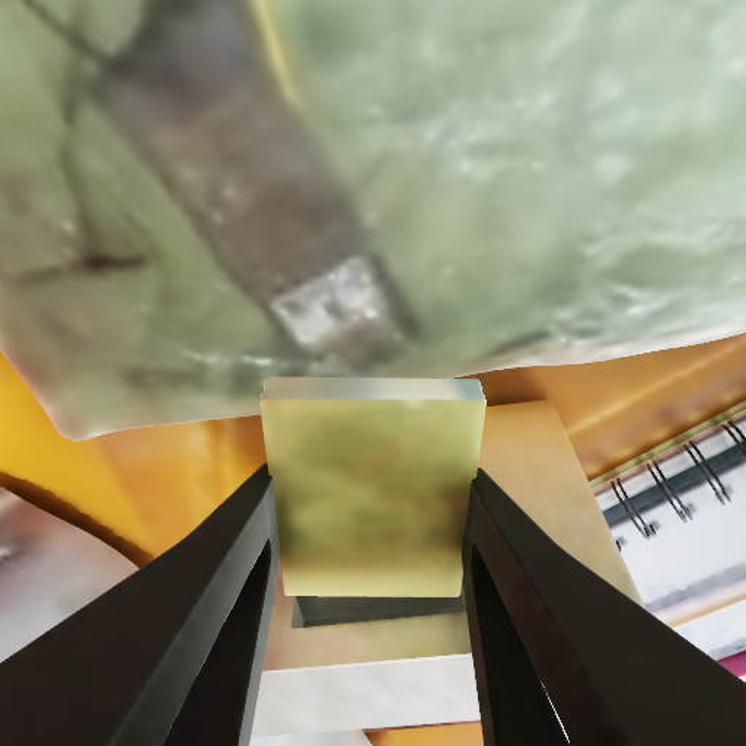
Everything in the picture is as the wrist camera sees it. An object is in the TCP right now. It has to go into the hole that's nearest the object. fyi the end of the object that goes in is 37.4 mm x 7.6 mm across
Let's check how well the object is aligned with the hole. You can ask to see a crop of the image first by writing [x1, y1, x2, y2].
[170, 290, 610, 730]
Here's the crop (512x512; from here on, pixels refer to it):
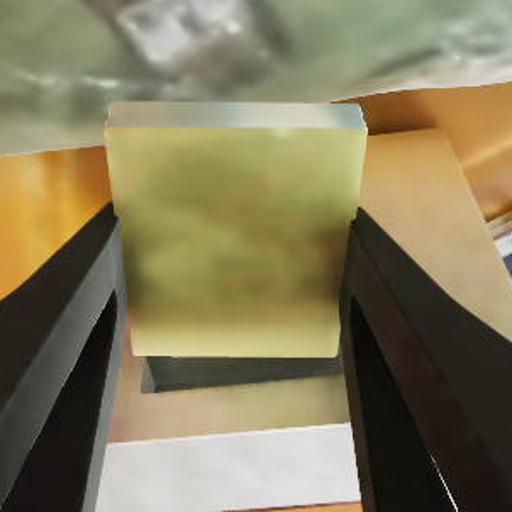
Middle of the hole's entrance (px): [239, 365]
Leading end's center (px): [234, 342]
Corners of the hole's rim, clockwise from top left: [144, 354], [336, 336], [343, 376], [139, 394]
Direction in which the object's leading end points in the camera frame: [-0.01, 0.85, 0.53]
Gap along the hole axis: 7.2 mm
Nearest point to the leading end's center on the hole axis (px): [234, 341]
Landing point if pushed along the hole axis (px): [240, 365]

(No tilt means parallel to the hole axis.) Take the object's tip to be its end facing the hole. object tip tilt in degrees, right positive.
-9

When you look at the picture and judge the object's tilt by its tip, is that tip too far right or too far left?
The tip is too far left.

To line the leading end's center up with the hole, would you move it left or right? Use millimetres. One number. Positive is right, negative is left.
0.0
